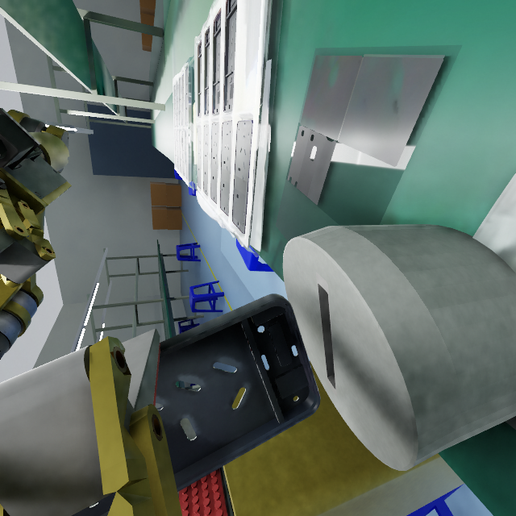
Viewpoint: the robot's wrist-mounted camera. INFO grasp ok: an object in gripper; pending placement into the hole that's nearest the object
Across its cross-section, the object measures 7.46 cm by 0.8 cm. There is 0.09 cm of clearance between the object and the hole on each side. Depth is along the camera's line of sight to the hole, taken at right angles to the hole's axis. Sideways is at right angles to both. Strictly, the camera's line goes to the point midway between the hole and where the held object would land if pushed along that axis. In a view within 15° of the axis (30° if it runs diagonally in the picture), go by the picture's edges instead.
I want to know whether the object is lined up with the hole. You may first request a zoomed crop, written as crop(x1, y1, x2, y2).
crop(110, 200, 400, 490)
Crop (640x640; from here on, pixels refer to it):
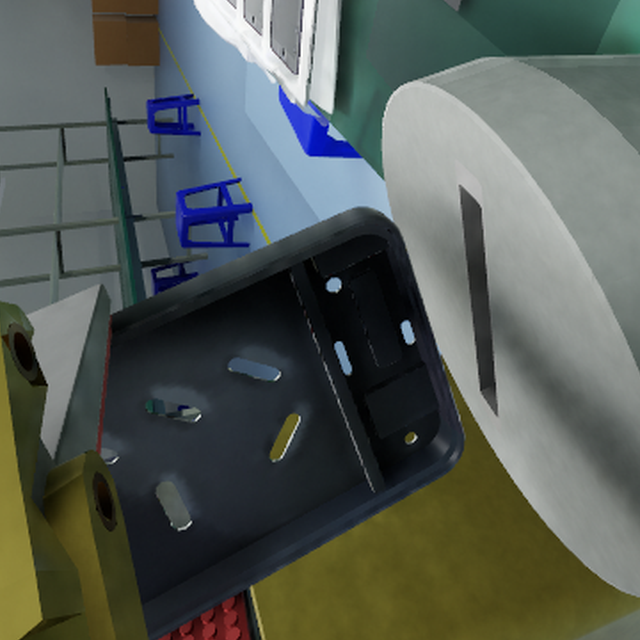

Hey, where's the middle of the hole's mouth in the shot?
(480, 313)

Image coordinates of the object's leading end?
(429, 332)

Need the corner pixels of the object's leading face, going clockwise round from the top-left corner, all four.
(385, 208), (399, 219), (471, 448), (455, 427)

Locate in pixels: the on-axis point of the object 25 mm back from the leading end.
(337, 379)

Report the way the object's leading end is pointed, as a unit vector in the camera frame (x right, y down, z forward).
[0.90, -0.37, 0.22]

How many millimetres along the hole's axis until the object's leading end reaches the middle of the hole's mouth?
14 mm

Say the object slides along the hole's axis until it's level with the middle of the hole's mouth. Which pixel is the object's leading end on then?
(481, 310)

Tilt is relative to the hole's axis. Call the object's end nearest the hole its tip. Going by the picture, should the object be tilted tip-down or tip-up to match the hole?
tip-down

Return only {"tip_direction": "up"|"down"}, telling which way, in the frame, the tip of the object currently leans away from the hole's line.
{"tip_direction": "up"}

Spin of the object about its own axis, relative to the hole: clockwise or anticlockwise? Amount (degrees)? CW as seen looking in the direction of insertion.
15° anticlockwise

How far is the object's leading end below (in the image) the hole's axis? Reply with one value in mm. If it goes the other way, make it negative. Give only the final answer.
-1
